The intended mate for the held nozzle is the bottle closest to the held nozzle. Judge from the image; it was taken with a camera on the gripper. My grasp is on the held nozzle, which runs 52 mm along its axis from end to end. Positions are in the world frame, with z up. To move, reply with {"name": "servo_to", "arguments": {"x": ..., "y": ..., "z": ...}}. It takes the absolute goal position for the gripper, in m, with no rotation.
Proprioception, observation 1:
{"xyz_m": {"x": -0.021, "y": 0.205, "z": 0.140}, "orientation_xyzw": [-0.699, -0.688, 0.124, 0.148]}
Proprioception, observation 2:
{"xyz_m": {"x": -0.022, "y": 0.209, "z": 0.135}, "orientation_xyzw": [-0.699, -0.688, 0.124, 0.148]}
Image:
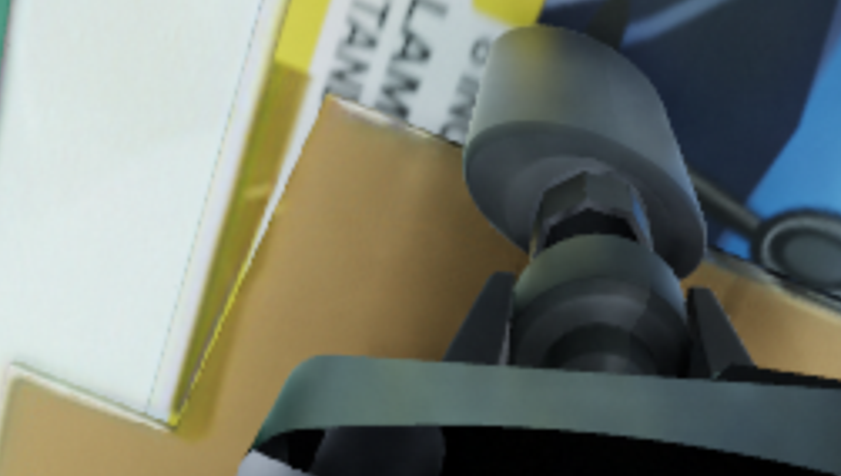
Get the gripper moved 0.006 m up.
{"name": "servo_to", "arguments": {"x": -0.022, "y": 0.209, "z": 0.141}}
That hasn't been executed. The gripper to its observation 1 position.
{"name": "servo_to", "arguments": {"x": -0.021, "y": 0.205, "z": 0.140}}
